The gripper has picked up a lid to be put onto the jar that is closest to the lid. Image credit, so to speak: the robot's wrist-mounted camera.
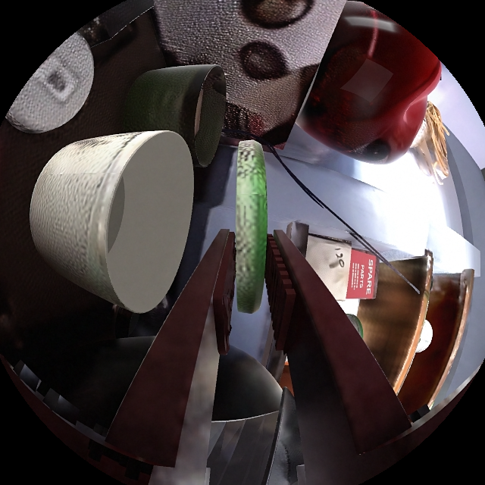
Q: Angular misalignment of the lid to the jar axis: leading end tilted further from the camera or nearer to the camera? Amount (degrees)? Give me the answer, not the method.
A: further, 1°
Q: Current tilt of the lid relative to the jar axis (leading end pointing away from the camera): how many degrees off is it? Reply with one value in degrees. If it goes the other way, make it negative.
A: 1
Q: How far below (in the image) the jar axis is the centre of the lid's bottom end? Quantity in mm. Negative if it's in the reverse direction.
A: -7
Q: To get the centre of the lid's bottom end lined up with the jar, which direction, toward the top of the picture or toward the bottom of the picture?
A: down
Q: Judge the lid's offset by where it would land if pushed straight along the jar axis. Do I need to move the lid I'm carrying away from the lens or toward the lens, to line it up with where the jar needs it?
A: I need to move it toward the lens.
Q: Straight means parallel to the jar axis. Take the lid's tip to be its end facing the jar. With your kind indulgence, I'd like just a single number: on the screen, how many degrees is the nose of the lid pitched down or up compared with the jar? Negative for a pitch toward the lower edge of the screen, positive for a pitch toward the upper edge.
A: -10°
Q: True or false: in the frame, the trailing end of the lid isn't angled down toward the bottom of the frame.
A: True
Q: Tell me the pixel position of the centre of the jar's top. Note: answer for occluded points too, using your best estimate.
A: [165, 224]
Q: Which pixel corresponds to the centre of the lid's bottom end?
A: [239, 226]
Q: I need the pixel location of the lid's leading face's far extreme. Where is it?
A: [241, 228]
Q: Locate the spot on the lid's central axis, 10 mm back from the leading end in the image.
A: [253, 226]
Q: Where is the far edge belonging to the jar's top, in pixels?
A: [189, 226]
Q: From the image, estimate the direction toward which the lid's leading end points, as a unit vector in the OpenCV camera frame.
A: [-1.00, -0.01, 0.01]
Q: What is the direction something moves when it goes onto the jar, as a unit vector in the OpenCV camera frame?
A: [-0.98, -0.19, -0.02]
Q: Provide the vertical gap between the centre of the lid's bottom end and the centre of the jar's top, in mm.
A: 45 mm
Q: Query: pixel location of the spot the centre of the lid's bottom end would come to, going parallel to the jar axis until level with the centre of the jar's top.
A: [180, 215]
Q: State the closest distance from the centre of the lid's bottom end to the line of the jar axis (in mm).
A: 26 mm
